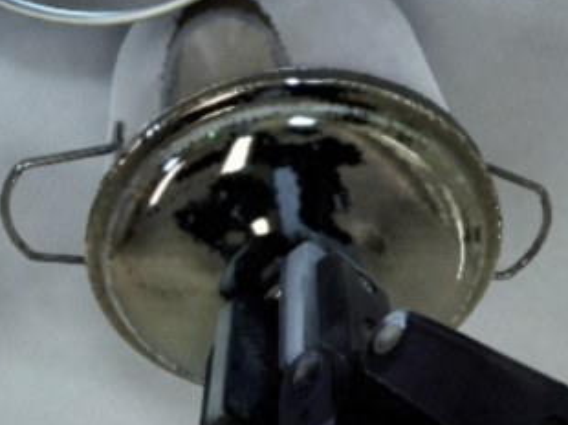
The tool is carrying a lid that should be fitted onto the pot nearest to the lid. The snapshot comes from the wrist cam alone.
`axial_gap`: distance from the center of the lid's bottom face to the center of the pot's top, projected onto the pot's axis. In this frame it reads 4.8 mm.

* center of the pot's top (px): (294, 245)
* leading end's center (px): (295, 259)
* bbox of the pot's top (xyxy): [90, 67, 494, 376]
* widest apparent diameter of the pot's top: 407 px
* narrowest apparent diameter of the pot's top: 306 px
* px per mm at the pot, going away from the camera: 3.2
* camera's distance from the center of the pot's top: 21.1 cm
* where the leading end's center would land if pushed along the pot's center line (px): (292, 245)

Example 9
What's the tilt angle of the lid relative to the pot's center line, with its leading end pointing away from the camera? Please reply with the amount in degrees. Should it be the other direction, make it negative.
1.3

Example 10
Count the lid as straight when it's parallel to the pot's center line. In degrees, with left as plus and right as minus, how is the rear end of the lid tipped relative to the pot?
+1.9°

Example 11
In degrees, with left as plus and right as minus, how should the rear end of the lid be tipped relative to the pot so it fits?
-1.9°

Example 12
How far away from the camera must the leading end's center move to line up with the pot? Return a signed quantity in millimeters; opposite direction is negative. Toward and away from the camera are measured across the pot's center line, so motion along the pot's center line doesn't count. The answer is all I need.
-0.2
